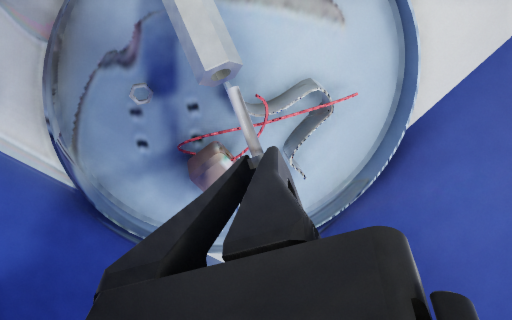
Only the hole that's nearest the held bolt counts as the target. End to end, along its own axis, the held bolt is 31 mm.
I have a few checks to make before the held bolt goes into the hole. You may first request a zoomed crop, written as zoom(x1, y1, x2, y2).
zoom(160, 60, 290, 190)
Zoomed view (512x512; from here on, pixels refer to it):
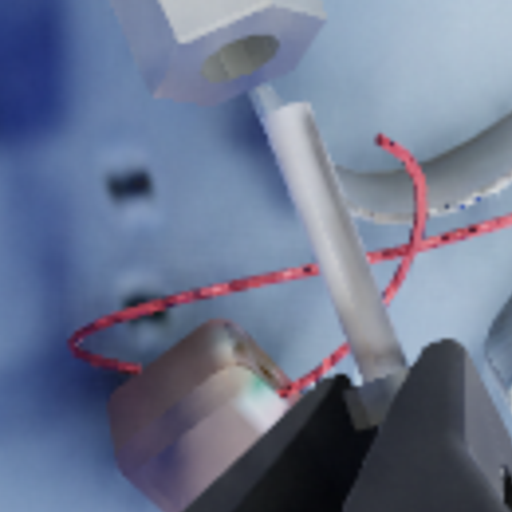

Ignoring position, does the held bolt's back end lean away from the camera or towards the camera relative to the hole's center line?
Away

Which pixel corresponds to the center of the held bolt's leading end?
[285, 110]

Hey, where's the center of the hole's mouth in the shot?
[240, 58]

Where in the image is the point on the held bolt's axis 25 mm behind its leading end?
[378, 355]

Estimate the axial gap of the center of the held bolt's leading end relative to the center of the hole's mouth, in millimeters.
6.7 mm

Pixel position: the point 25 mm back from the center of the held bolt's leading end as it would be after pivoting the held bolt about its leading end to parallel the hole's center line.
[389, 343]

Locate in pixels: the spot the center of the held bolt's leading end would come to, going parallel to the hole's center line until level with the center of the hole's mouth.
[258, 51]

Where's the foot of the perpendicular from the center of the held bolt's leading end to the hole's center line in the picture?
[266, 117]
